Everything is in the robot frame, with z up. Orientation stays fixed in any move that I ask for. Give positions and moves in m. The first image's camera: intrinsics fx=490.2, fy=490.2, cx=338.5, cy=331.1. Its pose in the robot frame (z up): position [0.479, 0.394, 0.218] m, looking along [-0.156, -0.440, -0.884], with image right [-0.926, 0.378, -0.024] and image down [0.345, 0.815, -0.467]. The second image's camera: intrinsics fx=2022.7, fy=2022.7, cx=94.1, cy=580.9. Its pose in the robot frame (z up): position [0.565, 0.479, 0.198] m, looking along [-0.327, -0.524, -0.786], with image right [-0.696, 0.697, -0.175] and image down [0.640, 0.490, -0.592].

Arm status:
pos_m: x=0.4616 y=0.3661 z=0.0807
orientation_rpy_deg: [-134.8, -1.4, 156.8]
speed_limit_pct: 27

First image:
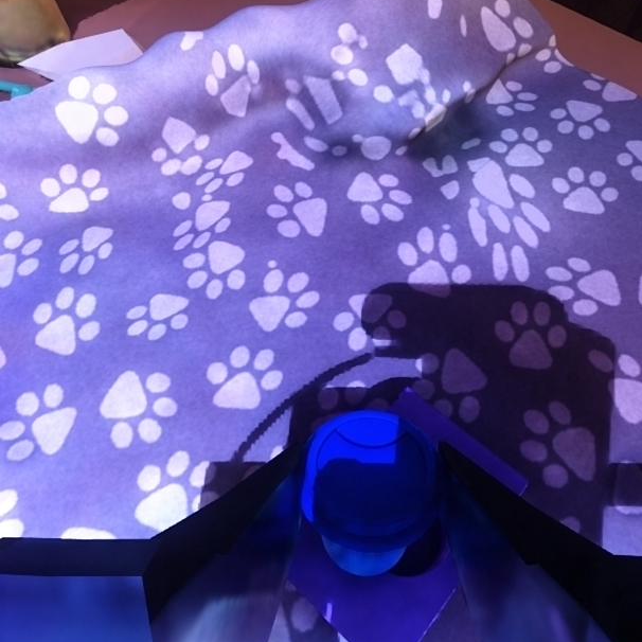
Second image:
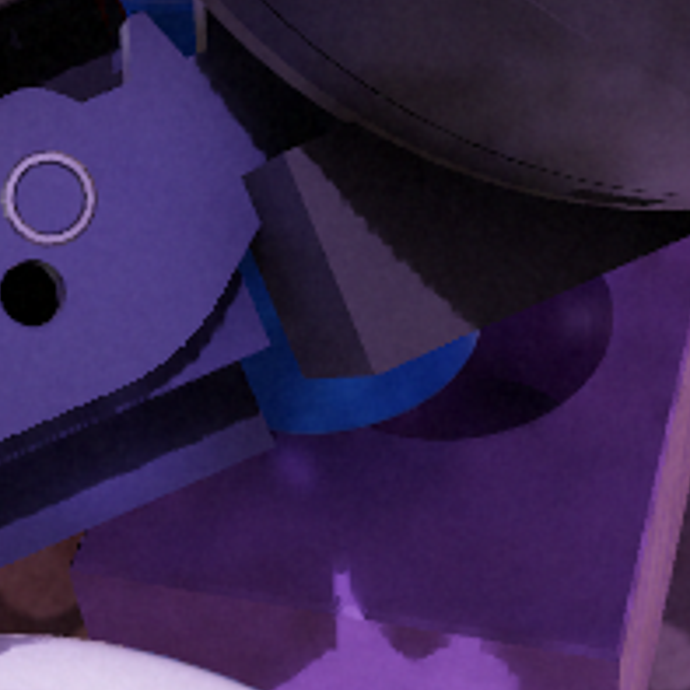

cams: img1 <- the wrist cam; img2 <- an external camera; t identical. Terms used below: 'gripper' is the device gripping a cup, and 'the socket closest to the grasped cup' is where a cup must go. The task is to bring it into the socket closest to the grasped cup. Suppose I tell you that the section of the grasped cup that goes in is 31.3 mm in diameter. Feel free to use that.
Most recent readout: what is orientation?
[-134.8, -1.4, 156.8]
